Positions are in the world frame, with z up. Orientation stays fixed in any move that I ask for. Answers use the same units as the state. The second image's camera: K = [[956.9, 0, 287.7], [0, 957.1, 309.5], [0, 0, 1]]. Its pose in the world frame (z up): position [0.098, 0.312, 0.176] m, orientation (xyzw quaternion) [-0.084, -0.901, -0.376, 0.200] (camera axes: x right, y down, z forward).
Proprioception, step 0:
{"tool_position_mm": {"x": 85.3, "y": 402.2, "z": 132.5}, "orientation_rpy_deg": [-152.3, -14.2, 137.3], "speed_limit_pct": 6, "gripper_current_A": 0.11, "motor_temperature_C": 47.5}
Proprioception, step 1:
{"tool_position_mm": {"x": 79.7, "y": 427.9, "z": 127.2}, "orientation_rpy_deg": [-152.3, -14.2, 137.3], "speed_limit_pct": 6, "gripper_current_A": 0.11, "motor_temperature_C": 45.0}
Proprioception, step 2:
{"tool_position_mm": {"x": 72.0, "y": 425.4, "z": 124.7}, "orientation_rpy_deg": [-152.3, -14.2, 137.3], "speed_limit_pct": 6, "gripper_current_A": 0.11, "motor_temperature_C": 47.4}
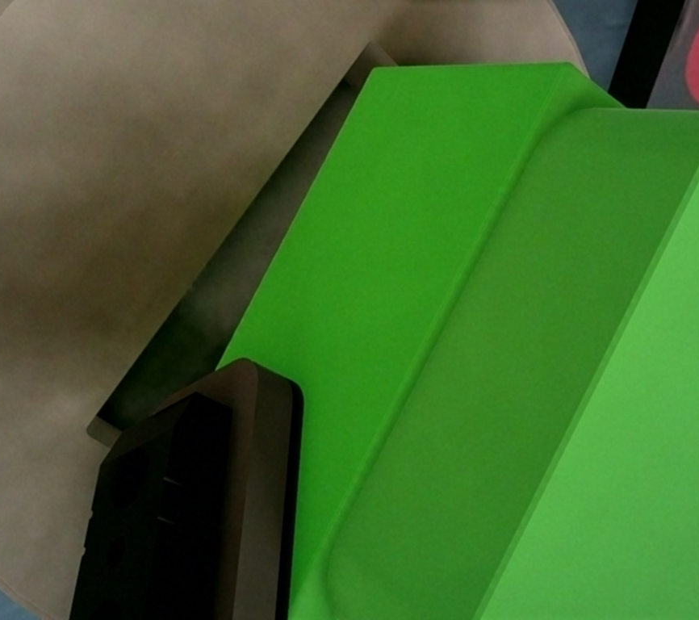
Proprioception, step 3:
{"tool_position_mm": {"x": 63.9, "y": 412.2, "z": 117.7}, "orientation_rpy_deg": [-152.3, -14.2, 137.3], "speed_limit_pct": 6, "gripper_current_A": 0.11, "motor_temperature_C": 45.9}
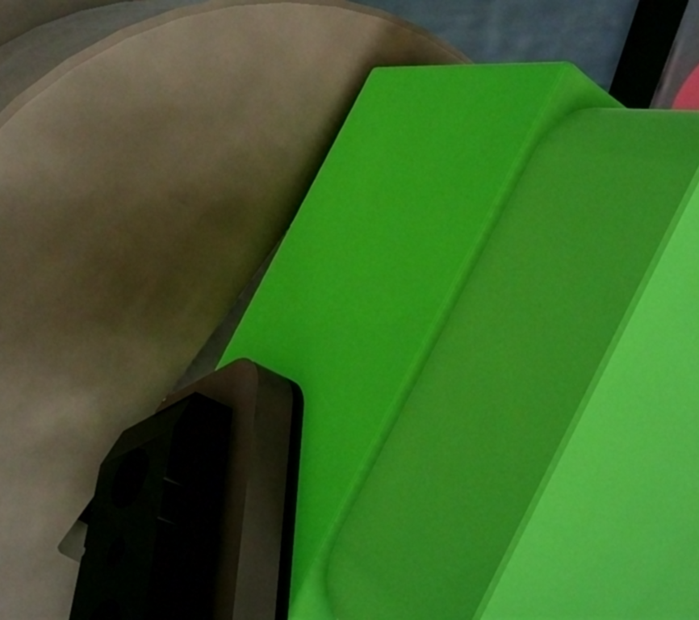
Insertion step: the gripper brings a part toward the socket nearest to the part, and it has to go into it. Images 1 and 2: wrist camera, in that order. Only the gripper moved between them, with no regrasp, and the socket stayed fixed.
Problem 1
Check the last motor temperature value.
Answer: 45.9 C
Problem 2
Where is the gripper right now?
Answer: {"x": 63.9, "y": 412.2, "z": 117.7}
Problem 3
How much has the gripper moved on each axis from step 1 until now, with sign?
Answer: {"x": -15.8, "y": -15.7, "z": -9.5}
